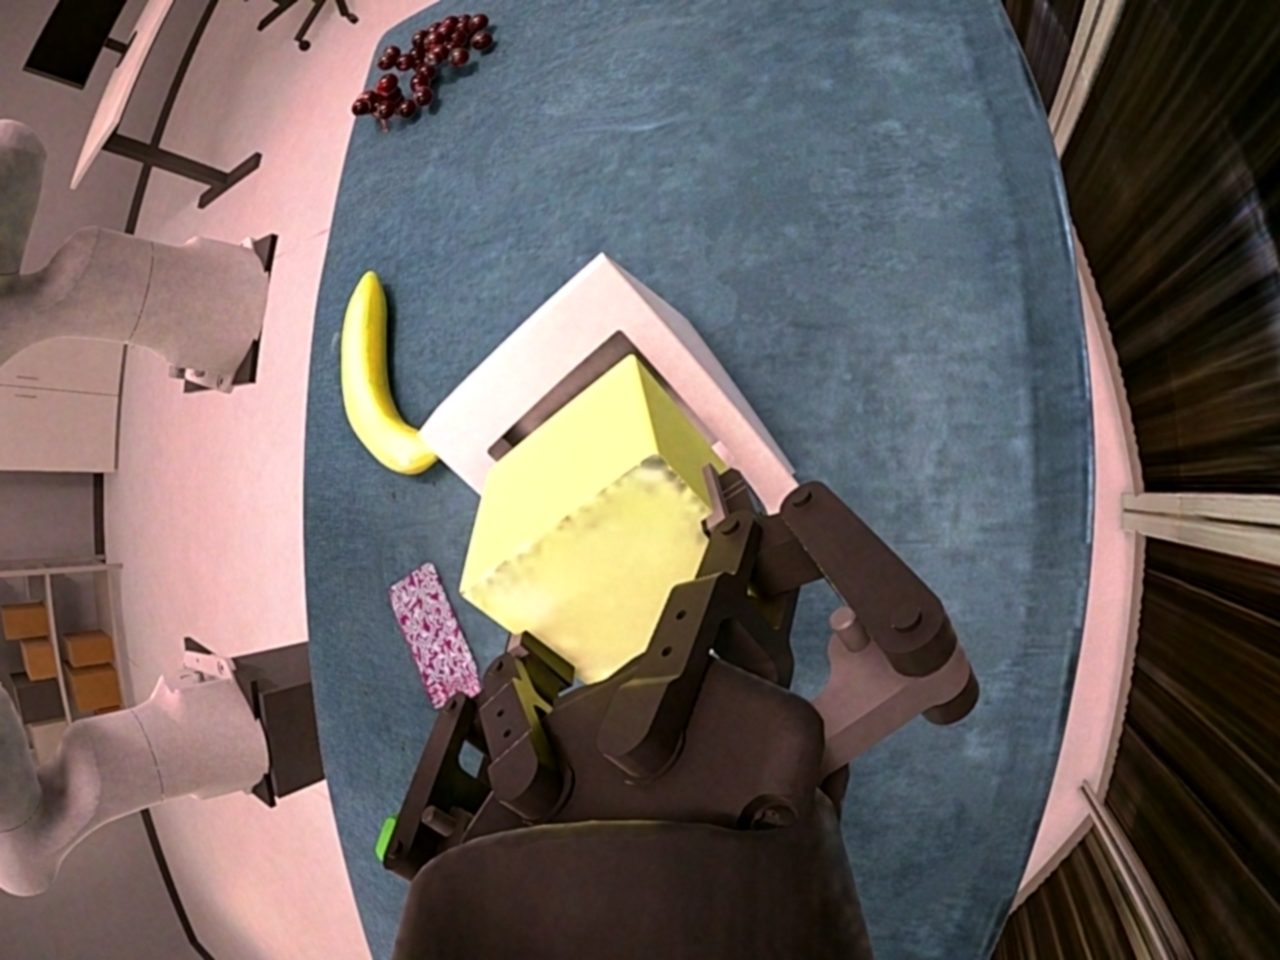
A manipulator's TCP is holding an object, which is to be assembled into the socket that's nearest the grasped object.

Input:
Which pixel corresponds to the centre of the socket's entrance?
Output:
(611, 454)

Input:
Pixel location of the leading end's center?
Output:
(617, 476)

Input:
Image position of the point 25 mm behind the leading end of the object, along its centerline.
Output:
(621, 513)

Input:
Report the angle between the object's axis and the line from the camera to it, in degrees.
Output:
31°

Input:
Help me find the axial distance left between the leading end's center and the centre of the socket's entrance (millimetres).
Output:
13.7 mm

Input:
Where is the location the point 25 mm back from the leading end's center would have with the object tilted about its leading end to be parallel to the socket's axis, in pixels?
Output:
(620, 506)

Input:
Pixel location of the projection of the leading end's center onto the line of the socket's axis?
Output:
(613, 468)

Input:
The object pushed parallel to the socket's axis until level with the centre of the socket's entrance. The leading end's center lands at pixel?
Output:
(615, 462)

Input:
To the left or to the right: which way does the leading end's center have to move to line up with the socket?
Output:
left

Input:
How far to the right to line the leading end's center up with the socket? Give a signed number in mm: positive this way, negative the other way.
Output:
-1.2

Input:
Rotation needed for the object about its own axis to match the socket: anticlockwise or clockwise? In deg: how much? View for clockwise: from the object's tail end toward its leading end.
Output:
anticlockwise, 2°

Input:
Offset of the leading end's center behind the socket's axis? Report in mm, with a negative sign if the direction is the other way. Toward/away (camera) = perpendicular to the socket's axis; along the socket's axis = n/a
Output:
3.4

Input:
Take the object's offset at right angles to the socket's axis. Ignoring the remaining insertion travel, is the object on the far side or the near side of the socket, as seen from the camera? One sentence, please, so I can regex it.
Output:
It is on the far side.

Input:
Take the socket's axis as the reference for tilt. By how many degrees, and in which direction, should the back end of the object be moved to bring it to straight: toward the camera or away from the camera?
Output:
7°, toward the camera
